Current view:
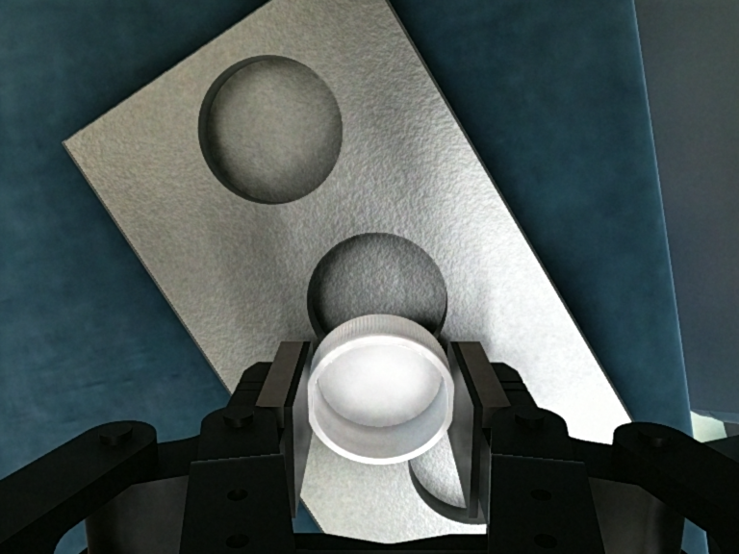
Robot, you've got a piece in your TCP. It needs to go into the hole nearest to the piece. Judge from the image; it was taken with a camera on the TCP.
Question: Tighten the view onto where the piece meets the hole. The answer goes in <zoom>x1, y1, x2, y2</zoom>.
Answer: <zoom>210, 140, 600, 530</zoom>
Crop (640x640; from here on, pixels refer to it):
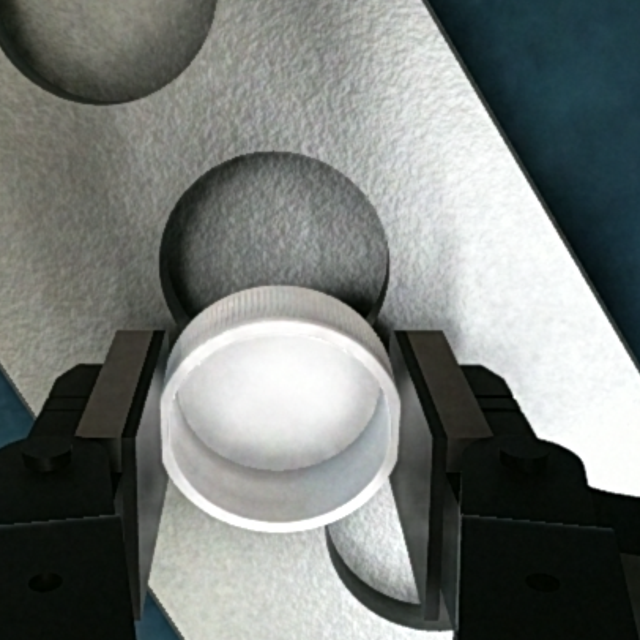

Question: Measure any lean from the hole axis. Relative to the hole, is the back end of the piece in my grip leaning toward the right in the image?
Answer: Yes

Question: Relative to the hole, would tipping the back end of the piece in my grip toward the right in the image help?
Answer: No

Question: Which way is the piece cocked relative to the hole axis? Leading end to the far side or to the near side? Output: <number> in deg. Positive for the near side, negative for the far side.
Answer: 12

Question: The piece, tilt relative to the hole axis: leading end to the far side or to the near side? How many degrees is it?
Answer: 12 degrees to the near side

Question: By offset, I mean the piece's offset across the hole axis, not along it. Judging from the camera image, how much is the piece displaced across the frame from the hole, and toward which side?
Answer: 3.6 mm toward the right

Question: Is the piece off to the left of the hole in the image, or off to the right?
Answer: It's off to the right.

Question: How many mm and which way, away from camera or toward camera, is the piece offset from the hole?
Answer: 14.8 mm away from the camera.

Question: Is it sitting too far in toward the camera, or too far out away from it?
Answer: Too far out away from it

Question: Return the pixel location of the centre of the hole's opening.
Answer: (273, 266)

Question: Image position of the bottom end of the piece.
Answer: (278, 379)

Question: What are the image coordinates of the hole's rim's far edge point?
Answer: (253, 375)

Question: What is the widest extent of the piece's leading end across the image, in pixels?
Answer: 218

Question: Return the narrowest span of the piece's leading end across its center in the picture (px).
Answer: 189

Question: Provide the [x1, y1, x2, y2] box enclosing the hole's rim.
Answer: [158, 150, 389, 377]

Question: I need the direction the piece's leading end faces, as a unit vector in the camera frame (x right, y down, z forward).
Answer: [0.00, -0.39, 0.92]

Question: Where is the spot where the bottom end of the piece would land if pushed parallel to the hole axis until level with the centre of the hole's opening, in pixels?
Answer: (279, 368)
